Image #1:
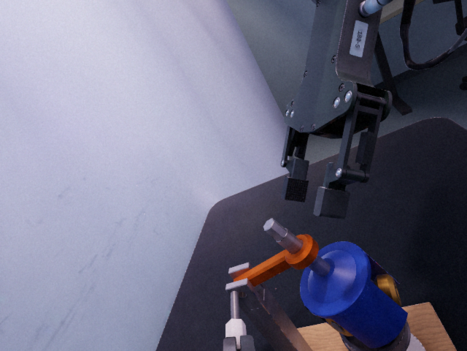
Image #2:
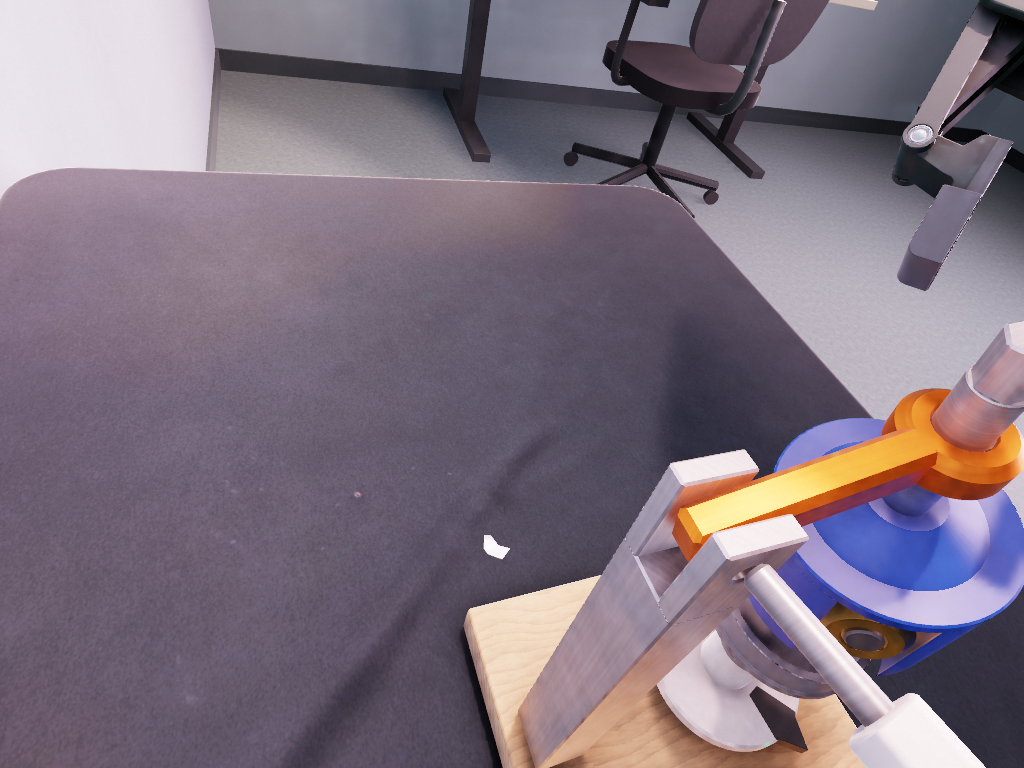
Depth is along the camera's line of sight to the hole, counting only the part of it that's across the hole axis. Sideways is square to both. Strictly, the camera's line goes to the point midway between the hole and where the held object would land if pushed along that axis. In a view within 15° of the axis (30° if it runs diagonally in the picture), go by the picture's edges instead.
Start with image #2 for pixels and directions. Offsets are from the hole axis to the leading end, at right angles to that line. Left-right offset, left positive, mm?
-1 mm
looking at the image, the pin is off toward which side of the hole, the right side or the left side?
the right side
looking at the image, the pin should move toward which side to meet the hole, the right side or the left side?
the left side
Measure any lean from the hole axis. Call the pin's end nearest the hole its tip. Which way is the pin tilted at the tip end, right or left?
Left
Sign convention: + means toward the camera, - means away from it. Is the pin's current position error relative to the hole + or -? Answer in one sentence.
The error is +.
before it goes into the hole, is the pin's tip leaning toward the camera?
yes
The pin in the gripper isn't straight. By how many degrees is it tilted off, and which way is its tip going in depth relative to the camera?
6°, tip toward the camera
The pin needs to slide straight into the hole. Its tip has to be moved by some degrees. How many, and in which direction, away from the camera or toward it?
6 degrees, away from the camera.
